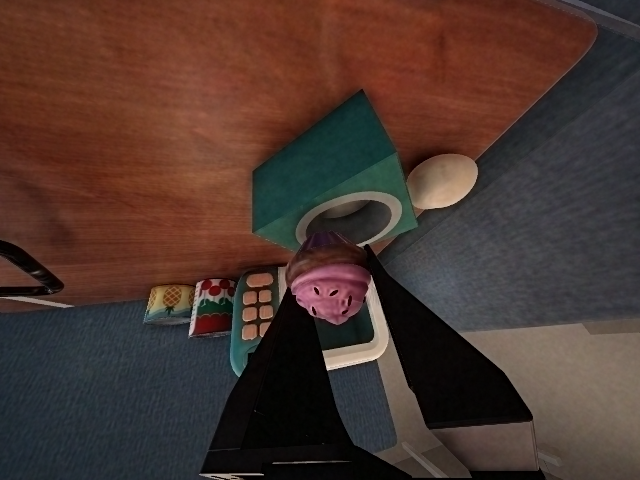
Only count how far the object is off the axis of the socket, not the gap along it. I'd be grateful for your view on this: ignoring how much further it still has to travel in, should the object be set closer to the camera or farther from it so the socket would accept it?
closer

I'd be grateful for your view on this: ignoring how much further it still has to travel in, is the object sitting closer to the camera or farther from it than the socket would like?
farther

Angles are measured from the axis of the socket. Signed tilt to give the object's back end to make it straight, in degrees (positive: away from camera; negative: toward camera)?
+11°

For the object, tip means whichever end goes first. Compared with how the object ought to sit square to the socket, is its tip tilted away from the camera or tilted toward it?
Away from the camera

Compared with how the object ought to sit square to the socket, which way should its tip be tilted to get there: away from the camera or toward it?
Toward it

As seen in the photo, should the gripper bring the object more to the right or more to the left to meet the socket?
It should bring it more to the right.

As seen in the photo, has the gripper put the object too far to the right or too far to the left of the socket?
It has put it too far to the left.
